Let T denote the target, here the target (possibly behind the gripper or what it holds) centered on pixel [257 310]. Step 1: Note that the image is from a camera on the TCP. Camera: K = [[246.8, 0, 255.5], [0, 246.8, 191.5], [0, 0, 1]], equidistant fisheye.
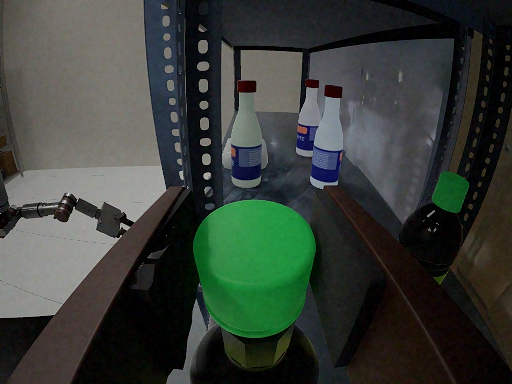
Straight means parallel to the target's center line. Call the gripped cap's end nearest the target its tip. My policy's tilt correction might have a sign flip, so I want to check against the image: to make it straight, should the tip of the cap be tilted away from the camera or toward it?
The tip should be tilted toward the camera.

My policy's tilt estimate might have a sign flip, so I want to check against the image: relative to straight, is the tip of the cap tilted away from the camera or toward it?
The tip is tilted away from the camera.

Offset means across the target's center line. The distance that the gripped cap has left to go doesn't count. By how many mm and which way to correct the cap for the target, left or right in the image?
0.9 mm right

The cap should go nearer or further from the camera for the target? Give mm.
Nearer, 2.3 mm.

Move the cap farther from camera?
No

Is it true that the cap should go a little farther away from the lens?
No
